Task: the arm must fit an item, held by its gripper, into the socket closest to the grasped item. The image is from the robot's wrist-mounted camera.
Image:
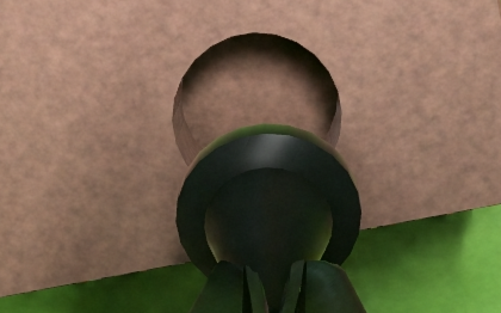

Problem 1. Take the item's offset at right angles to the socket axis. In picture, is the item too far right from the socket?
Yes
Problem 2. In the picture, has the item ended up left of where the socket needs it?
No
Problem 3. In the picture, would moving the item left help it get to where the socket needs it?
Yes
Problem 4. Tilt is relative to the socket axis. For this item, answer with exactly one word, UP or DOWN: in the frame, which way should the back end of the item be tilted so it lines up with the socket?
UP
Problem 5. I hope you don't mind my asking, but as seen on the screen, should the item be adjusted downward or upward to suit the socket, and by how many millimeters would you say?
Upward, 1.8 mm
